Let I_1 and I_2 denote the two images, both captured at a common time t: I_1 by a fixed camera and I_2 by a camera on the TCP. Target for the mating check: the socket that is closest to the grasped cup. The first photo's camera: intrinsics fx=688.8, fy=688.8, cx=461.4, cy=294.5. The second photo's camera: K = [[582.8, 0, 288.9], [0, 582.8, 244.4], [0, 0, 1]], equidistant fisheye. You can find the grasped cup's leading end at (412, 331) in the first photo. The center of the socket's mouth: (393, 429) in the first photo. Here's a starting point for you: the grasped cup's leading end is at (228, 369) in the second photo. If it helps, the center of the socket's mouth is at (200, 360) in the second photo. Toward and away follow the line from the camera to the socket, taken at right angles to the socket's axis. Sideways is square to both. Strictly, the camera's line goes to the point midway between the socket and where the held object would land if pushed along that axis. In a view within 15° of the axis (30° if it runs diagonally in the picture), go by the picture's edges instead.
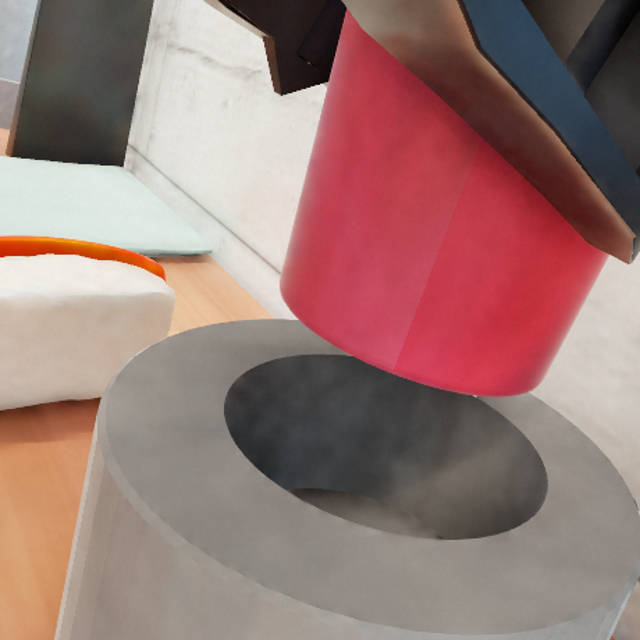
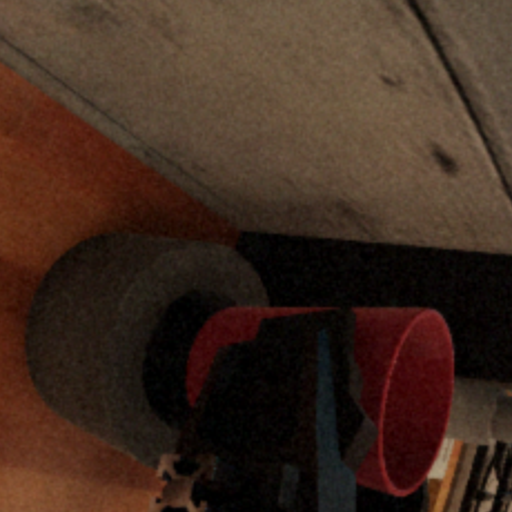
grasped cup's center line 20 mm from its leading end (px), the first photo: (471, 178)
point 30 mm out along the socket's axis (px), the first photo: (465, 204)
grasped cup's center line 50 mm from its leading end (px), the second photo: (402, 400)
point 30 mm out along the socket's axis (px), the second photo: (284, 385)
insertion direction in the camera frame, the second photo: [-0.79, -0.08, 0.61]
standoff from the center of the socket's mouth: 13 mm
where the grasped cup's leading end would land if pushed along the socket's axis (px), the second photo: (195, 359)
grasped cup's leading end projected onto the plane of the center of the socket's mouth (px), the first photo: (383, 421)
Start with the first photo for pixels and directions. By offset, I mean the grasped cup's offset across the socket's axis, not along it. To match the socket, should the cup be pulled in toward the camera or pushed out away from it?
Pulled in
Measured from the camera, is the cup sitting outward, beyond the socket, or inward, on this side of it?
Outward
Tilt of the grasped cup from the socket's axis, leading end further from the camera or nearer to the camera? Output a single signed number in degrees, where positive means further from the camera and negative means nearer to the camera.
-2
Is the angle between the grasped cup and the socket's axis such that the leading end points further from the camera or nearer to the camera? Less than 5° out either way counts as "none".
none
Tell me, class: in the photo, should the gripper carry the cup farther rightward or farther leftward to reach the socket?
It should carry it farther rightward.
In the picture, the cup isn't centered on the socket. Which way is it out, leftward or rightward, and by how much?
Leftward, 1 mm
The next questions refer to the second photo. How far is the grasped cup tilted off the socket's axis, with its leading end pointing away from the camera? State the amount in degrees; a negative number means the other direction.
-1
